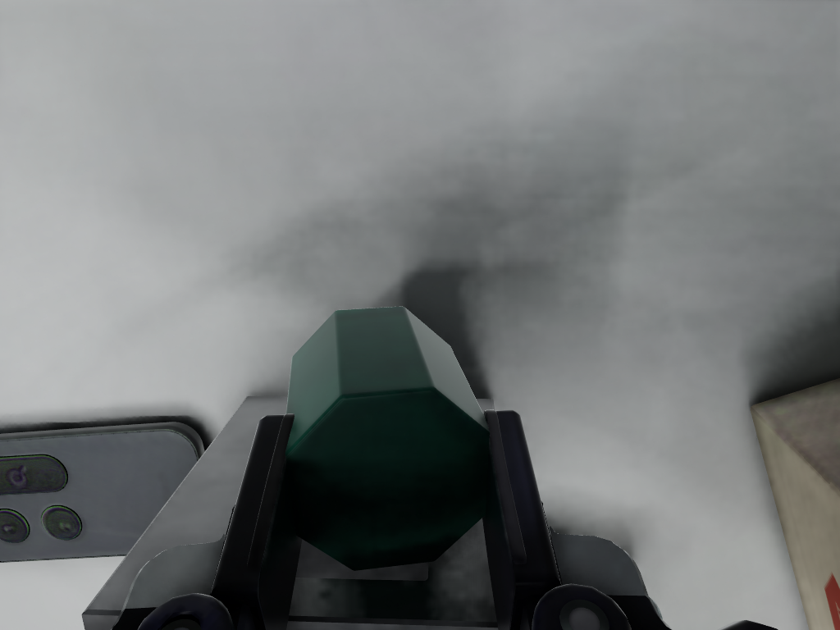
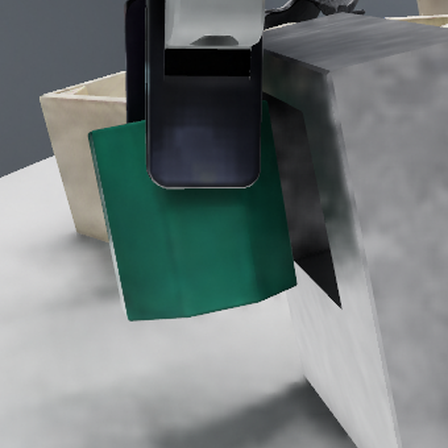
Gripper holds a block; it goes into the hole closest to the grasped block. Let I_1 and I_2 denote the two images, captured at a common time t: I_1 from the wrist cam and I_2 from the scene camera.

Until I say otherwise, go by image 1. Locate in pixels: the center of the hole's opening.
(343, 510)

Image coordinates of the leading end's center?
(385, 498)

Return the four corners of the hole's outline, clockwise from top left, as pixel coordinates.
(282, 459), (433, 462), (427, 581), (224, 575)

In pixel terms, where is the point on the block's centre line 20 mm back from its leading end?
(381, 419)

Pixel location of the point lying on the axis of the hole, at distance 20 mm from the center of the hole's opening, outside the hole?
(339, 428)

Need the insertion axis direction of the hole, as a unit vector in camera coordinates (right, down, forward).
[0.01, 0.95, 0.30]

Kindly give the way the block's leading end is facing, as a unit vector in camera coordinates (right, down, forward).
[0.02, 0.92, 0.38]

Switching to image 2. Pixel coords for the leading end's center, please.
(275, 192)

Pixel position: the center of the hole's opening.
(296, 193)

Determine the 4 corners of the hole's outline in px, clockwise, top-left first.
(255, 87), (302, 110), (342, 310), (292, 259)

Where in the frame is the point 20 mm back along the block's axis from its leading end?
(186, 208)

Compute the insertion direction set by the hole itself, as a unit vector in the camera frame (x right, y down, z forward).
[0.95, -0.26, 0.18]

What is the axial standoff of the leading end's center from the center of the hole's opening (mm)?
2.6

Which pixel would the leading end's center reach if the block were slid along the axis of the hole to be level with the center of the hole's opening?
(286, 189)

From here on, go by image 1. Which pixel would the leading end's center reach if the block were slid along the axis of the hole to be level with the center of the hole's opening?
(385, 508)

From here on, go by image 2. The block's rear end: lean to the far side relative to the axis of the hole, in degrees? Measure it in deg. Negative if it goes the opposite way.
-2

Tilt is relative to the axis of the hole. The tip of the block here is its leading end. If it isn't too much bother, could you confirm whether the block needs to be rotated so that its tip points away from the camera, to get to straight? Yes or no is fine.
No

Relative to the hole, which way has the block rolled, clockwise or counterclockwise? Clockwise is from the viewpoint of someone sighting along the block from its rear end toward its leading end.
Counterclockwise

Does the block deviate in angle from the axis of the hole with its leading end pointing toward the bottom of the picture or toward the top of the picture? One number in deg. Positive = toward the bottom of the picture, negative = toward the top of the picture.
5

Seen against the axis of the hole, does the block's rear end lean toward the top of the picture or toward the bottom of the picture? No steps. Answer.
Up

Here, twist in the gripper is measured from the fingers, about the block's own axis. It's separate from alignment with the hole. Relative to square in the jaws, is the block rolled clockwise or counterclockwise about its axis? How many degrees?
6° counterclockwise

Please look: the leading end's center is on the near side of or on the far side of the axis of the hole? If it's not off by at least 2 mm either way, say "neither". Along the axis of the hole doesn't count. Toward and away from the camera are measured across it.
Far side
